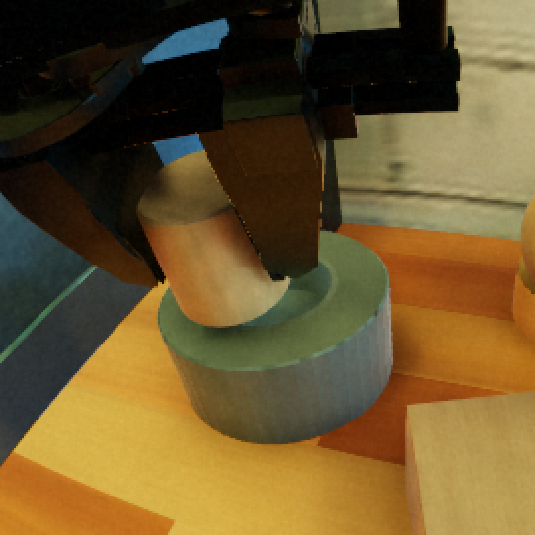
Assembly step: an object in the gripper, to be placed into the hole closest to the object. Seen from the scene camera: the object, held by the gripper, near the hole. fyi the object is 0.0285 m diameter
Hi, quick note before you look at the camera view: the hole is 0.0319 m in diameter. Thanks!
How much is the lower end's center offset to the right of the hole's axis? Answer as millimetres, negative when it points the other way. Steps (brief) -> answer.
Lower end at (233, 282), hole at (270, 286)
Gap along the axis ≈ 7.5 mm
Pushed straight in, it lands at (240, 306)
Its miss has a component of 34.0 px to the left
Scale that way ≈ 3.93 px/mm
Offset = 34.0 / 3.93 = 8.7 mm
So: -8.7

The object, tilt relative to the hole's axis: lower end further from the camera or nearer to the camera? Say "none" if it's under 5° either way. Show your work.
If it were straight, the object would be seen about 58° from end-on
It's seen about 49° from end-on
Its rear end leans 58 - 49 = 9° nearer to the camera, so its lower end points further from the camera
So: further

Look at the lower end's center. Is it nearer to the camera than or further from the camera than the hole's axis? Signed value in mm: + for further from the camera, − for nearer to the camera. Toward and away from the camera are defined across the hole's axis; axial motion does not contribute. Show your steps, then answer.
Lower end at (233, 282), hole at (270, 286)
Gap along the axis ≈ 7.5 mm
Pushed straight in, it lands at (240, 306)
Its miss has a component of 12.6 px nearer to the camera
Scale that way ≈ 2.22 px/mm
Offset = 12.6 / 2.22 = 5.7 mm
So: -5.7
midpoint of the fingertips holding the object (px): (226, 233)
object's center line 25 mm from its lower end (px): (204, 198)
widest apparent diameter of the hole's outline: 123 px
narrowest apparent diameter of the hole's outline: 68 px
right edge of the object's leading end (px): (290, 265)
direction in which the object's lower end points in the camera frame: [0.13, 0.60, 0.79]
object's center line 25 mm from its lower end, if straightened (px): (209, 189)
